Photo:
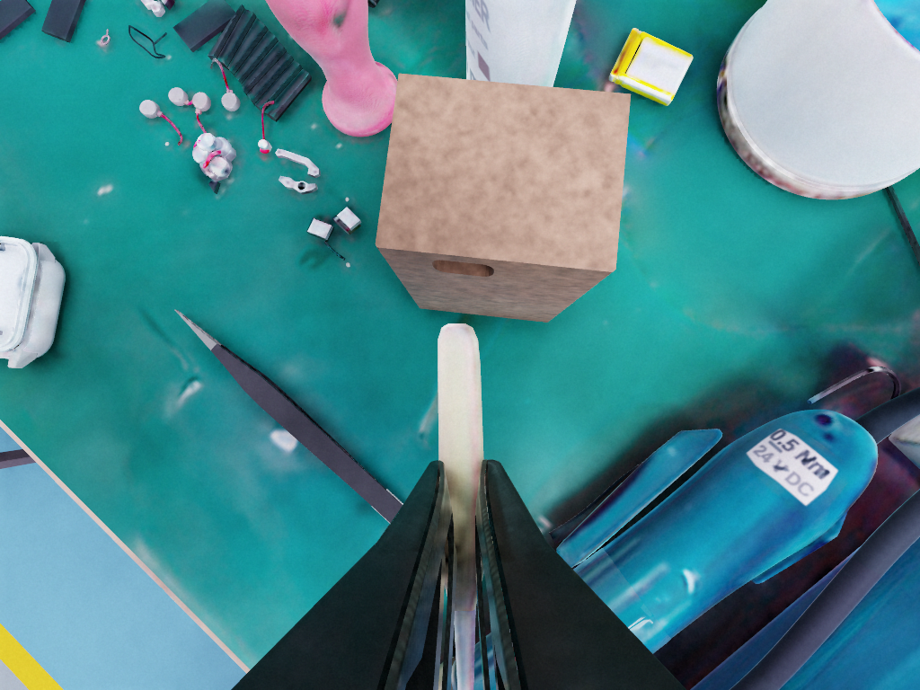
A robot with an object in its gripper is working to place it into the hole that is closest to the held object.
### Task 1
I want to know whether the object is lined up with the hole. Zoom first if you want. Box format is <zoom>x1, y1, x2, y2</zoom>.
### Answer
<zoom>290, 190, 590, 490</zoom>
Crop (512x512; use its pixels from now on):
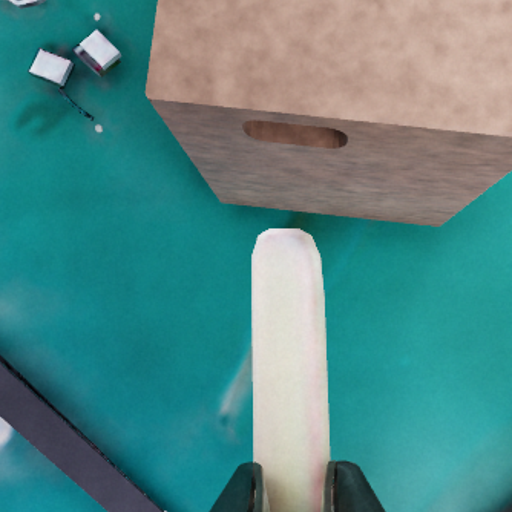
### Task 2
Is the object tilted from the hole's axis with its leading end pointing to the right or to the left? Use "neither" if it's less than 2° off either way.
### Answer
left
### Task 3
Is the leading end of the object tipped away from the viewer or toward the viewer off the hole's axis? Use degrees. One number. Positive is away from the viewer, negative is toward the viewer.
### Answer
-1
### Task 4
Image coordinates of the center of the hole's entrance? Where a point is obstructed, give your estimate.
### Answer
(295,135)
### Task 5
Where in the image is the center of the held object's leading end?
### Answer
(284,229)
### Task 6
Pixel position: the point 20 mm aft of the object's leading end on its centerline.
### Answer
(287,369)
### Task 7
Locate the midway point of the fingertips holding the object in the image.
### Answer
(292,502)
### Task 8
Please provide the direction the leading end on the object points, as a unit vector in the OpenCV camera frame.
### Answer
[-0.02, -1.00, 0.07]
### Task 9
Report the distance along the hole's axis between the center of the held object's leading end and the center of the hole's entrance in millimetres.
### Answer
13.7 mm
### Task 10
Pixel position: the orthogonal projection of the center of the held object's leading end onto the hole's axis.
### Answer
(284,228)
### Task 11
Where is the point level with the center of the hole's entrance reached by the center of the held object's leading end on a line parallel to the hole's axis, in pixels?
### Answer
(295,135)
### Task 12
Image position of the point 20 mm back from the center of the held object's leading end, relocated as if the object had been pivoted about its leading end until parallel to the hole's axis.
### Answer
(268,368)
